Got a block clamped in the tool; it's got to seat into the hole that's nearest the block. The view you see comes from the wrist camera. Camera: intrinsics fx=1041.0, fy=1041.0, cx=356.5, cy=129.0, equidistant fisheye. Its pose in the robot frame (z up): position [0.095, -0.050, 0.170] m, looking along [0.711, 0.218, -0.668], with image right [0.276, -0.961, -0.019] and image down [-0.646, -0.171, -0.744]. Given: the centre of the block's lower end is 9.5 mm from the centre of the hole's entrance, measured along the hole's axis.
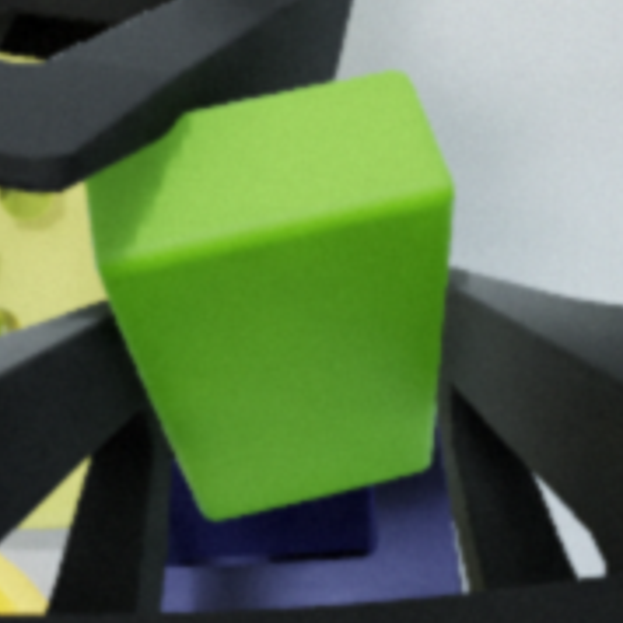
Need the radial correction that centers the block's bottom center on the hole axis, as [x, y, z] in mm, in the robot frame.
[-5.4, 5.9, 0.0]
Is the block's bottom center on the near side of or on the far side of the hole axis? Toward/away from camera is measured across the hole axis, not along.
far side
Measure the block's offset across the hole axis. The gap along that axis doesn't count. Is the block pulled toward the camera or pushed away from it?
pushed
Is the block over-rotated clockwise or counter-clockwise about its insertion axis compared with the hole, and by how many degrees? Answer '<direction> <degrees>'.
counter-clockwise 10
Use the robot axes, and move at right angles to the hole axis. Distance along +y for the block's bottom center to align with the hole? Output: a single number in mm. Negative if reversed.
+6
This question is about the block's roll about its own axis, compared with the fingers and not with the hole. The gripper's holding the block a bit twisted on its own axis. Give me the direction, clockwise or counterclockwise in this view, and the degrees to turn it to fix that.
Clockwise, 10°
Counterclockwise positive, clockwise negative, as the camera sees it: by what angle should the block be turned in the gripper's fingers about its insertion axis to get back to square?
-10°
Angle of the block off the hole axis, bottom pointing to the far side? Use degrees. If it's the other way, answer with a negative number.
+7
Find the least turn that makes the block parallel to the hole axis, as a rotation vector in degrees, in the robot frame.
[-2, 7, 0]
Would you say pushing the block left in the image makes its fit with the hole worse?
No
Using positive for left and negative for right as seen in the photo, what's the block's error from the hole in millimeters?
-8 mm
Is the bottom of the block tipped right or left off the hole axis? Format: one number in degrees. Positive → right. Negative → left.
+2
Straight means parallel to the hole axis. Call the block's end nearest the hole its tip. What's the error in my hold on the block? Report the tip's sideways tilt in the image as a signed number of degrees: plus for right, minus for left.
2°
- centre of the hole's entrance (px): [256, 507]
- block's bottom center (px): [307, 449]
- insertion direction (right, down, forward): [0.02, 0.74, 0.67]
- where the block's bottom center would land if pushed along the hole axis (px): [311, 484]
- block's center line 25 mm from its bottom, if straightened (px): [293, 331]
